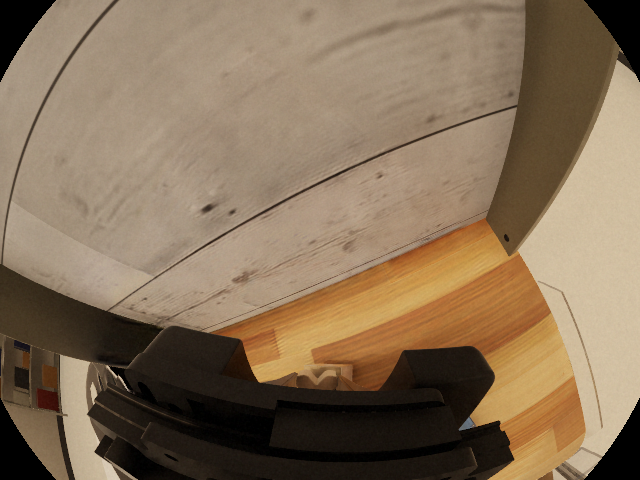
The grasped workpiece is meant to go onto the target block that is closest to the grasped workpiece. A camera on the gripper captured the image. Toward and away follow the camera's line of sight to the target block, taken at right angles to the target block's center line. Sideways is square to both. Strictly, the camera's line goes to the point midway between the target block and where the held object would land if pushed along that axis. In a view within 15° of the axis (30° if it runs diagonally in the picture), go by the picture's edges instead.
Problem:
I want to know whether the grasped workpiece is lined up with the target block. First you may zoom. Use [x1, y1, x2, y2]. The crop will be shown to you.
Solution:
[280, 330, 380, 430]
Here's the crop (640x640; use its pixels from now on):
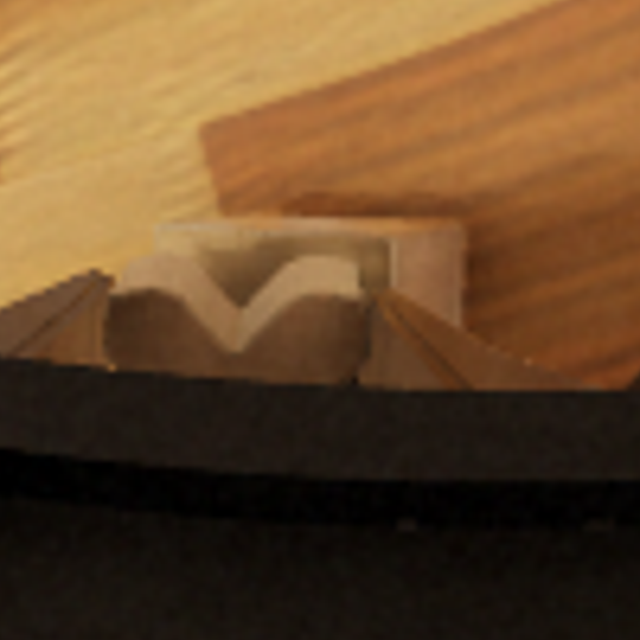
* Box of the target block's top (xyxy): [140, 222, 395, 495]
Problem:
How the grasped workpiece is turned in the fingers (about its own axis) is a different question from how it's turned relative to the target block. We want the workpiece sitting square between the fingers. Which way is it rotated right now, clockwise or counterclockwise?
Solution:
Right now it's rotated counterclockwise, by 3°.
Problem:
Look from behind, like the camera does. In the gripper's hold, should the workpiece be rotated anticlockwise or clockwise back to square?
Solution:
It should be rotated clockwise by 3 degrees.
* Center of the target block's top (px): (264, 358)
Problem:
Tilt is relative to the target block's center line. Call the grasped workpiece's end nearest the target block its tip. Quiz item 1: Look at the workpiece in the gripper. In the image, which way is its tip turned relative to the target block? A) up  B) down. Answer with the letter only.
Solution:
A
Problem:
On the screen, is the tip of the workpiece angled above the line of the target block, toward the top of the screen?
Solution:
Yes
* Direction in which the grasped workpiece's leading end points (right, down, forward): [0.01, 0.37, 0.93]
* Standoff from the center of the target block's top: 7.3 mm
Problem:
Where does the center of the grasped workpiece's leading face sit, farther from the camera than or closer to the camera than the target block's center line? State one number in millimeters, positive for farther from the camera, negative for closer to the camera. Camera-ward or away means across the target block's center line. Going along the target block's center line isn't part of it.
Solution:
0.0
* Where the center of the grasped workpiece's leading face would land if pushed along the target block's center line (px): (263, 355)
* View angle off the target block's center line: 23°
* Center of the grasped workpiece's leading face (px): (238, 363)
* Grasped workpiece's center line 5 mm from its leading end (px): (236, 372)
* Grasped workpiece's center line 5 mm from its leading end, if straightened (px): (219, 368)
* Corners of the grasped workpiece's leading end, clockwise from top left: (121, 248), (360, 254), (354, 471), (116, 464)
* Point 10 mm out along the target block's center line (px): (229, 368)
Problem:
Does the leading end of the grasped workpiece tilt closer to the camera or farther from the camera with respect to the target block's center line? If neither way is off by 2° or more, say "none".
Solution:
Farther
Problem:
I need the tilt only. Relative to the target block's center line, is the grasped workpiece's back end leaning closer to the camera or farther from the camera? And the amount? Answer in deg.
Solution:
19° closer
